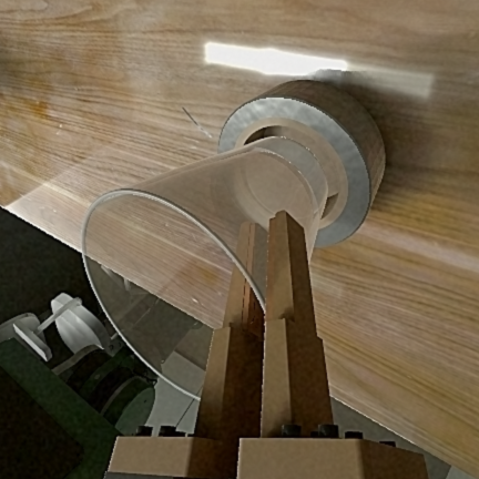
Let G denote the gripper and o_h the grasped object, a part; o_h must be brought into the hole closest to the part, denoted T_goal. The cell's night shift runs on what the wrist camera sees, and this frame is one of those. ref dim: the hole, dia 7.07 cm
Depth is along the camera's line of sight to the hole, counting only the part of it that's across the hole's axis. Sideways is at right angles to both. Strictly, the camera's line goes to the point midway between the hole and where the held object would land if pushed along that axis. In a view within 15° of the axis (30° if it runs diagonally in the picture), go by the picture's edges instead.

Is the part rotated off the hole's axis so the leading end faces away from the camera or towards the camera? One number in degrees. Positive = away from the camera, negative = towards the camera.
3
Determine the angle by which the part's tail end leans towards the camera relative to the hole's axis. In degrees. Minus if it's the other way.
3
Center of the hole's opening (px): (285, 176)
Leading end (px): (283, 179)
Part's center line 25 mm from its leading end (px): (265, 198)
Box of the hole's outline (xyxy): [239, 125, 339, 224]
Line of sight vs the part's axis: 37 degrees
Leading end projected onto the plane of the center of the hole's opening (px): (286, 176)
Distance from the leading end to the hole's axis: 0 mm
